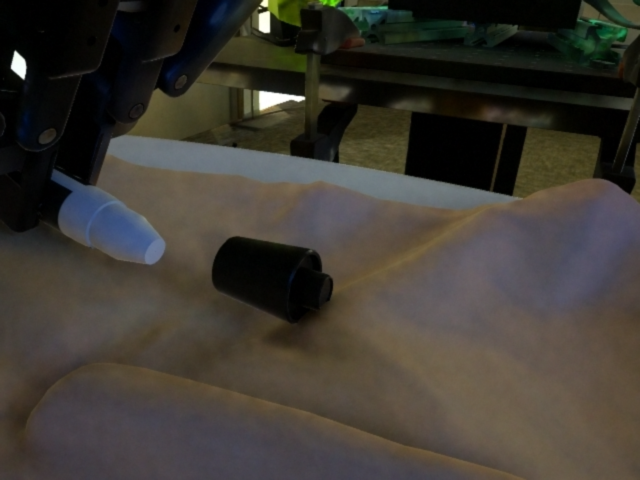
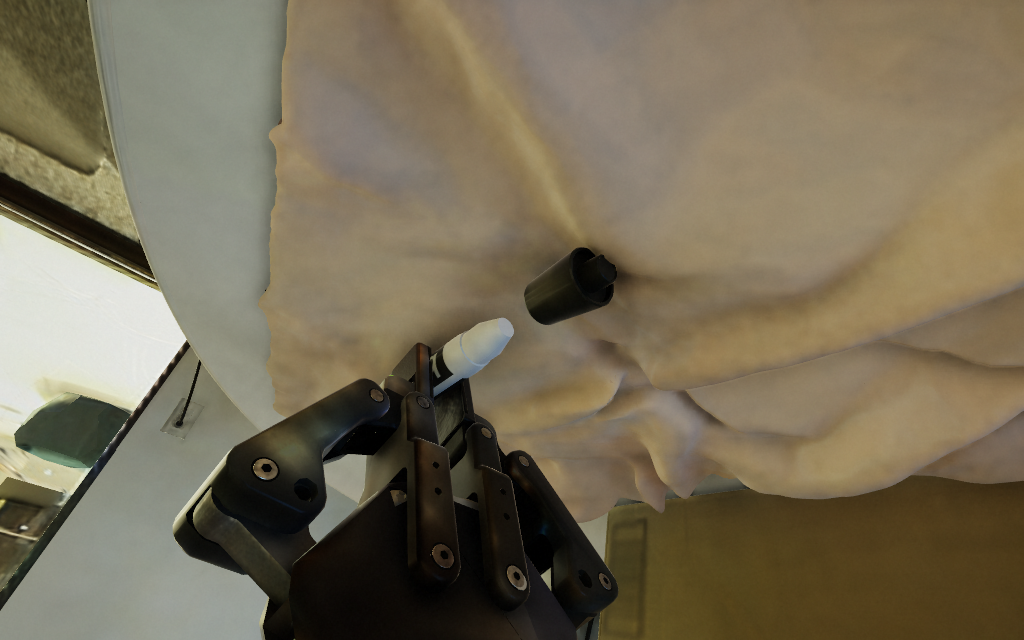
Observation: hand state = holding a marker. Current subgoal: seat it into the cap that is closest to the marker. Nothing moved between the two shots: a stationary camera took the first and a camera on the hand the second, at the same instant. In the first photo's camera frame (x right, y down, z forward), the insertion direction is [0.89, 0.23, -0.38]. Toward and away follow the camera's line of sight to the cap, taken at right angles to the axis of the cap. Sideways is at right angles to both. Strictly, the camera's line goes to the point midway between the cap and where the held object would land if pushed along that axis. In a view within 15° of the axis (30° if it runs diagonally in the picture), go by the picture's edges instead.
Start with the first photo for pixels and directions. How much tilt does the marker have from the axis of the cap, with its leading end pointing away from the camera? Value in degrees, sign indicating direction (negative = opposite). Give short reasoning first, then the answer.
Leading end at (155, 251)
30 mm back along its center line: (79, 209)
If it were straight, that would be at (79, 228)
The difference has a component of 7.7 px nearer to the camera
At about 2.68 px/mm, that's 7.7 / 2.68 = 2.9 mm
Its back end leans asin(2.9 / 30) = 6° that way, so its leading end points further from the camera
=> 6
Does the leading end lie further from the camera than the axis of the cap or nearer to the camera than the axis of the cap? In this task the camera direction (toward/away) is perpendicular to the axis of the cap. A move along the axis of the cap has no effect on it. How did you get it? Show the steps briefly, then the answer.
The first photo: leading end at (155, 251), cap at (229, 264)
The second photo: leading end at (506, 327), cap at (541, 303)
Let g be the gap along the axis, d the offset away from the first photo's camera, and s the offset downward in the first photo
s ≈ 2.5 mm
In the first photo it looks 20.7 mm out along the axis: 0.85 g - 0.52 d + 0.01 s = 20.7
In the second photo it looks 1.6 mm across the axis (down is positive): -1.0 d - 0.03 s = 1.6
Solving: g = 23.3 mm, d = -1.7 mm
=> Nearer
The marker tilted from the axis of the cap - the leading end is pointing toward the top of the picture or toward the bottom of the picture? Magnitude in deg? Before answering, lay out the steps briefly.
Leading end at (155, 251)
30 mm back along its center line: (79, 209)
If it were straight, that would be at (79, 228)
The difference has a component of 17.7 px toward the top of the picture
At about 3.34 px/mm, that's 17.7 / 3.34 = 5.3 mm
Its back end leans asin(5.3 / 30) = 10° that way, so its leading end points toward the bottom of the picture
=> 10° down
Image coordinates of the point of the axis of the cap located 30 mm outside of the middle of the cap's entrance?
(143, 238)
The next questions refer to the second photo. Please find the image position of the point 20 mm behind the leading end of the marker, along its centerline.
(472, 350)
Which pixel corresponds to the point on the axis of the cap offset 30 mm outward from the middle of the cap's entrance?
(488, 331)
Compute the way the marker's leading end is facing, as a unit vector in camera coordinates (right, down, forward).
[0.67, -0.47, -0.57]
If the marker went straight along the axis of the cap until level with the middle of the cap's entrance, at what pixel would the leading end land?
(548, 305)
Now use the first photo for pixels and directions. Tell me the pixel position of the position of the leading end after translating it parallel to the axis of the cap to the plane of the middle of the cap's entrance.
(223, 272)
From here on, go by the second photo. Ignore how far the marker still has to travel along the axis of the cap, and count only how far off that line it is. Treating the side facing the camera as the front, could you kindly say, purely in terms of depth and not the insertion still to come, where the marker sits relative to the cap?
Behind it
